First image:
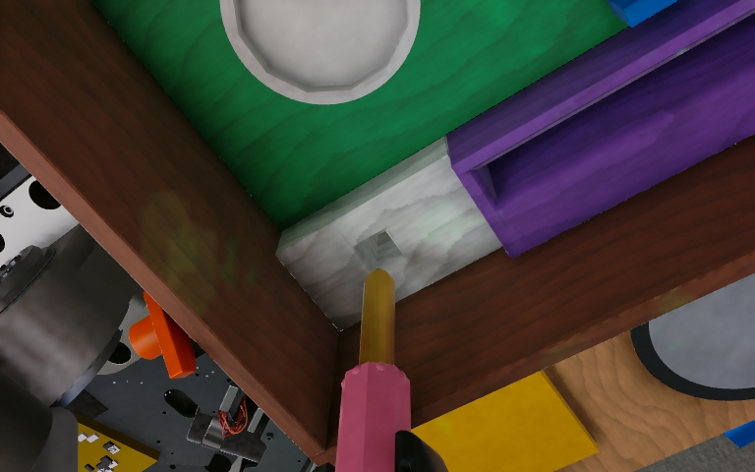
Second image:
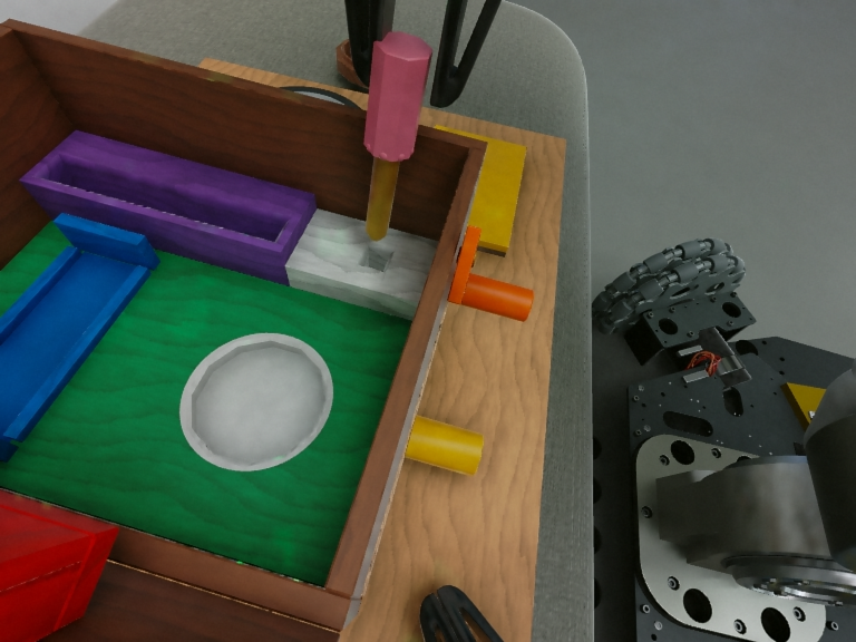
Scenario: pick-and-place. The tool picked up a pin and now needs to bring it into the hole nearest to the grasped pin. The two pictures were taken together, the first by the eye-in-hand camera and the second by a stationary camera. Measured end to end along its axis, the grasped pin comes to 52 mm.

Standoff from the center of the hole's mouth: 8.9 mm
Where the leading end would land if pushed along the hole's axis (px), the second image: [375, 257]
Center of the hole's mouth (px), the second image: [375, 257]
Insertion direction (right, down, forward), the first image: [0.02, -0.49, 0.87]
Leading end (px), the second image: [375, 237]
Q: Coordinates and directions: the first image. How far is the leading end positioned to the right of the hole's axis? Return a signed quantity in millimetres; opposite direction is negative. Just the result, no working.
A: -0.1
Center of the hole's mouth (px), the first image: [380, 252]
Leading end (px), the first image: [379, 273]
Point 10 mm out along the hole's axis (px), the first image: [379, 278]
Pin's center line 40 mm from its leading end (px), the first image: [374, 436]
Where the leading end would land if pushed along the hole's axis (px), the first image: [380, 251]
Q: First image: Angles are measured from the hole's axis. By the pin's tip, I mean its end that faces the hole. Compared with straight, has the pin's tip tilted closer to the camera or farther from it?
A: Closer to the camera.
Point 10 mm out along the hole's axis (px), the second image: [376, 234]
